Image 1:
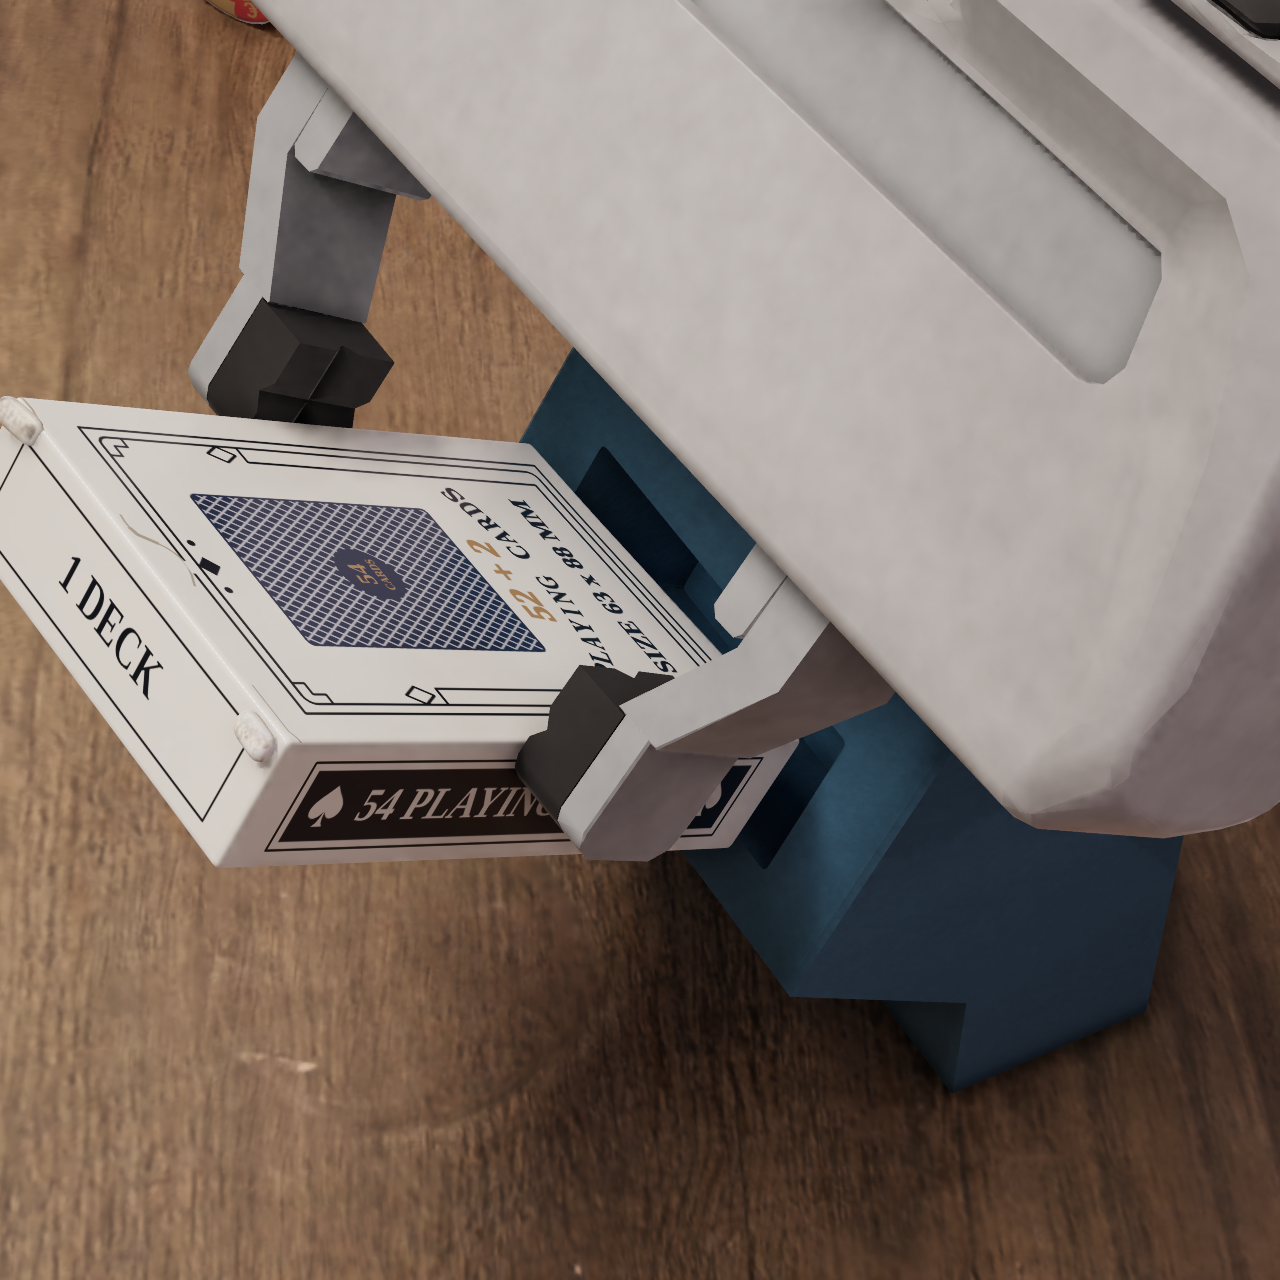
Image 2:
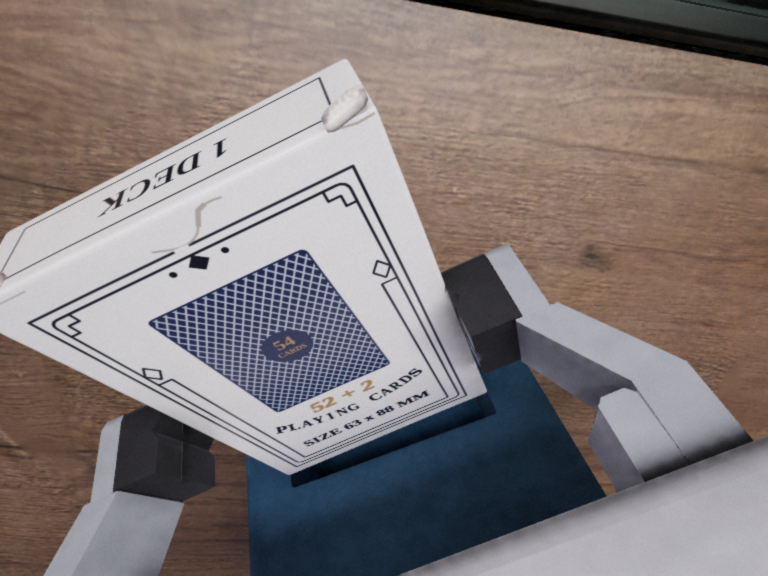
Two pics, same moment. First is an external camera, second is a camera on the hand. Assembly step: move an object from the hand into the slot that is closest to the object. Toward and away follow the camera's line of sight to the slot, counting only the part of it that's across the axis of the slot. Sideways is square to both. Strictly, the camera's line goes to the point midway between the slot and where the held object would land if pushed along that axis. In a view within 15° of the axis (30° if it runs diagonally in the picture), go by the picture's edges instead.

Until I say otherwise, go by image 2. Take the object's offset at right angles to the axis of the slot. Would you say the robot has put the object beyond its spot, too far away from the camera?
No
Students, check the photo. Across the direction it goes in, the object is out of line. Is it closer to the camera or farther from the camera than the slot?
Closer
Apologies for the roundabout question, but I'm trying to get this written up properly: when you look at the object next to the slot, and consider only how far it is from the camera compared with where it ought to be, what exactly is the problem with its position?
It's too close to the camera
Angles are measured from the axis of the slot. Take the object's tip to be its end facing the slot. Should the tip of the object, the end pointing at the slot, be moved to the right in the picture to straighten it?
No
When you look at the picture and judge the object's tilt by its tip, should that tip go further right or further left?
The tip should go further left.
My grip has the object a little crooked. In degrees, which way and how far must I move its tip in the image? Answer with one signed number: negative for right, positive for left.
8°
